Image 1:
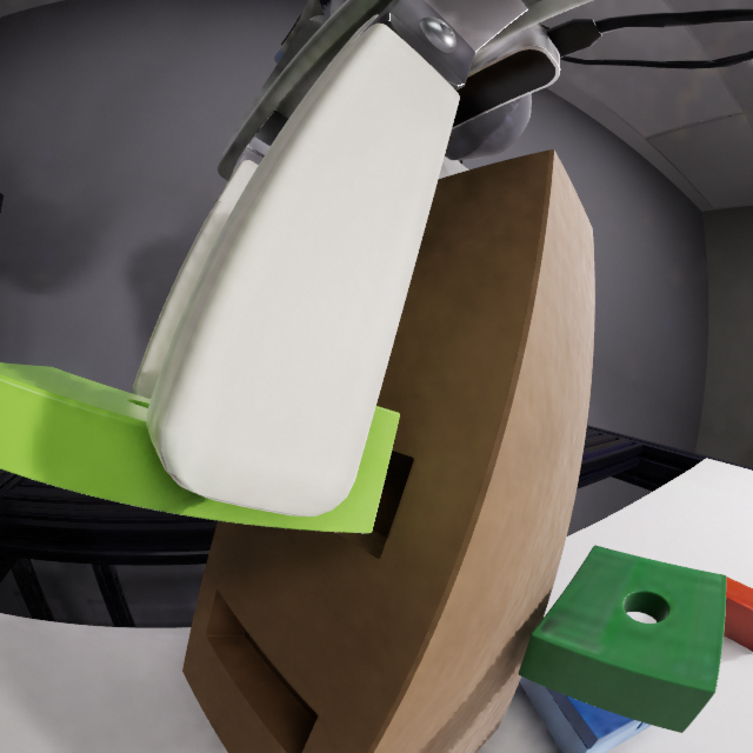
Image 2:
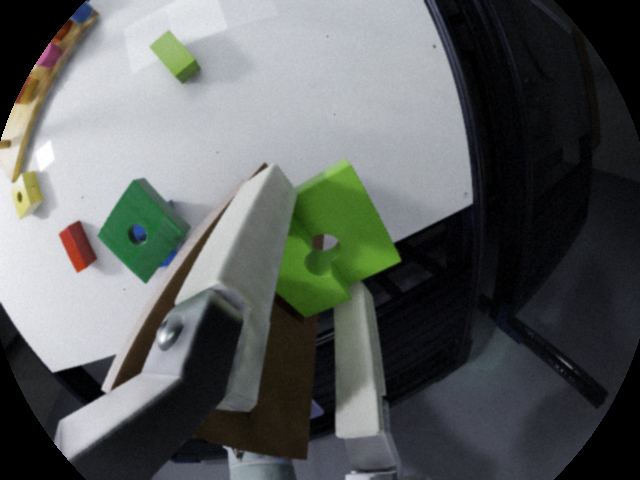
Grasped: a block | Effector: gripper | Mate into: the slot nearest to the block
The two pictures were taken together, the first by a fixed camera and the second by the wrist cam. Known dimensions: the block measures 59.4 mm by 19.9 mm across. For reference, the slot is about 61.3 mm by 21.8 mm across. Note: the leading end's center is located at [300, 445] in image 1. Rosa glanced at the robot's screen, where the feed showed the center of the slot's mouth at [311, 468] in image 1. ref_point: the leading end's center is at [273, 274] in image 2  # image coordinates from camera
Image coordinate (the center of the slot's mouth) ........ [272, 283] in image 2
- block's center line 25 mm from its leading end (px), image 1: [192, 417]
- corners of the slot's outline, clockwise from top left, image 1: [272, 409], [414, 457], [379, 559], [250, 472]
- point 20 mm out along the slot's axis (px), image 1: [243, 449]
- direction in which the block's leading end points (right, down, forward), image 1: [0.74, 0.29, 0.60]
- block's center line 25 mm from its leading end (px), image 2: [314, 253]
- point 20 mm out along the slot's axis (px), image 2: [298, 269]
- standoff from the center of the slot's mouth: 11 mm
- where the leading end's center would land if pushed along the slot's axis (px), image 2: [260, 281]
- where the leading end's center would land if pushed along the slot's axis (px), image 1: [336, 455]
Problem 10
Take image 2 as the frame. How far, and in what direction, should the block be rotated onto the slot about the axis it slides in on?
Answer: 3.1 degrees clockwise
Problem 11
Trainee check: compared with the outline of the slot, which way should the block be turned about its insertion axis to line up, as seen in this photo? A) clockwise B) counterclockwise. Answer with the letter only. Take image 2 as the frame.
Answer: A
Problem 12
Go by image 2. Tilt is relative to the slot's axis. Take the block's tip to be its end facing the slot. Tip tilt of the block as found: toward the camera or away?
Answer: As found, the tip is tilted 5.8° toward the camera.
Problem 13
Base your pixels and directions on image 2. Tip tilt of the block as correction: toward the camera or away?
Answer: As correction, the tip should be tilted 5.8° away from the camera.
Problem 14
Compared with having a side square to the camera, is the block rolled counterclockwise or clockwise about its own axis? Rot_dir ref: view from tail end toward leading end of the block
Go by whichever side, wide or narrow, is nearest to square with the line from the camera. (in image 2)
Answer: counterclockwise
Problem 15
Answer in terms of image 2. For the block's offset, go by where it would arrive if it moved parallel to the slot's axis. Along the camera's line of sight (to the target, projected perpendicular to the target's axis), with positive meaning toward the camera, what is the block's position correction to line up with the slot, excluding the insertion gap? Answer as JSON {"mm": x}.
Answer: {"mm": -9}
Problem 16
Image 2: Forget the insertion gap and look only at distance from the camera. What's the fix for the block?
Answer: Move it away from the camera.
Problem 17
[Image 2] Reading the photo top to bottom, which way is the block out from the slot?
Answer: Toward the top
